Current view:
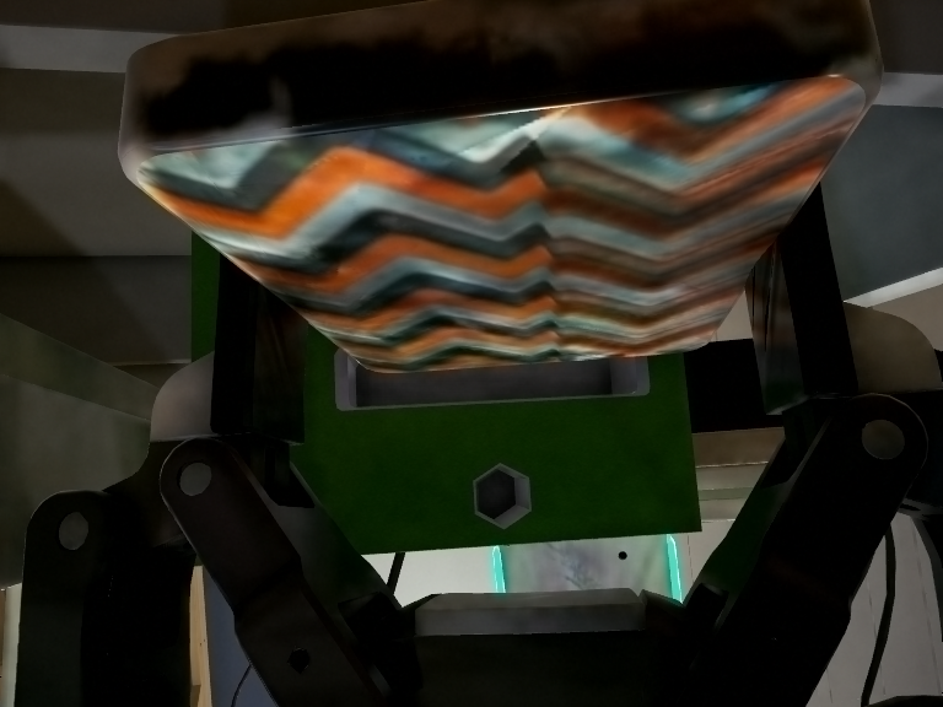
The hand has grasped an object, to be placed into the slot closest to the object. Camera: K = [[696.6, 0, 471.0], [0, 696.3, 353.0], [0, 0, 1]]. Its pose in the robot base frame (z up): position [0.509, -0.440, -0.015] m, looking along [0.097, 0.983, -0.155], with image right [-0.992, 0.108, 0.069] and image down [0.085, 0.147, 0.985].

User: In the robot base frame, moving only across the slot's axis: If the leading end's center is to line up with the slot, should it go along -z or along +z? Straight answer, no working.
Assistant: +z

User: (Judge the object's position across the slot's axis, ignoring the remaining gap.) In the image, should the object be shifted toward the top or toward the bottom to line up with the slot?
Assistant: Toward the bottom

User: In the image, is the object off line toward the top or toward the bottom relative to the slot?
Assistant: Toward the top

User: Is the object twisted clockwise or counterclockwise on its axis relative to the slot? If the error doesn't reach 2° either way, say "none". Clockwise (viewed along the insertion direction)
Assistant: none

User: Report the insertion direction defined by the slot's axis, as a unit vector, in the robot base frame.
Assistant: [0.19, 0.98, 0.00]

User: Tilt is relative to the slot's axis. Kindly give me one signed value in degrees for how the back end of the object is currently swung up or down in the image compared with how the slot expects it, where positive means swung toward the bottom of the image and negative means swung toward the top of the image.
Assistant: -5°

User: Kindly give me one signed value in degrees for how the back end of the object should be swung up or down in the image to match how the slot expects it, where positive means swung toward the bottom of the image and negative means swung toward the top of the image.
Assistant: +5°

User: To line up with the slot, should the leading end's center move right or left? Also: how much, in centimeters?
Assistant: Left, 0.57 cm

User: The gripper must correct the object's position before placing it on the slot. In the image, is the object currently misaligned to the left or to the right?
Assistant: To the right

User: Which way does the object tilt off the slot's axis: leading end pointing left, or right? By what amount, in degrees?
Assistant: Right, 13°

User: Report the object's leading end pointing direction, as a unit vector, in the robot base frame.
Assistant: [-0.03, 0.99, 0.11]

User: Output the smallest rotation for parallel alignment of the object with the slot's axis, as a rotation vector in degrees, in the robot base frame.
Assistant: [-6, 1, -12]
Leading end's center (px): x=531, y=336
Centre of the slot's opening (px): x=494, y=371
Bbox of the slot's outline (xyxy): [347, 336, 638, 407]
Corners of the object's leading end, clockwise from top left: x=382, y=320, x=686, y=295, x=693, y=353, x=382, y=375
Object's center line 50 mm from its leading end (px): x=513, y=258
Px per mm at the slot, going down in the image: 3.5
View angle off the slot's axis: 10°

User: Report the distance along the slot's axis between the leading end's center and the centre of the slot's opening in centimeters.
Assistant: Unclear when looking along the axis: probably 2.50 to 4.60 cm. A side view would help.
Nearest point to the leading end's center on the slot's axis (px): x=508, y=353
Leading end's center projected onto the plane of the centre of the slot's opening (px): x=514, y=356
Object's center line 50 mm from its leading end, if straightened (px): x=578, y=283
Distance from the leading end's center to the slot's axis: 0.72 cm
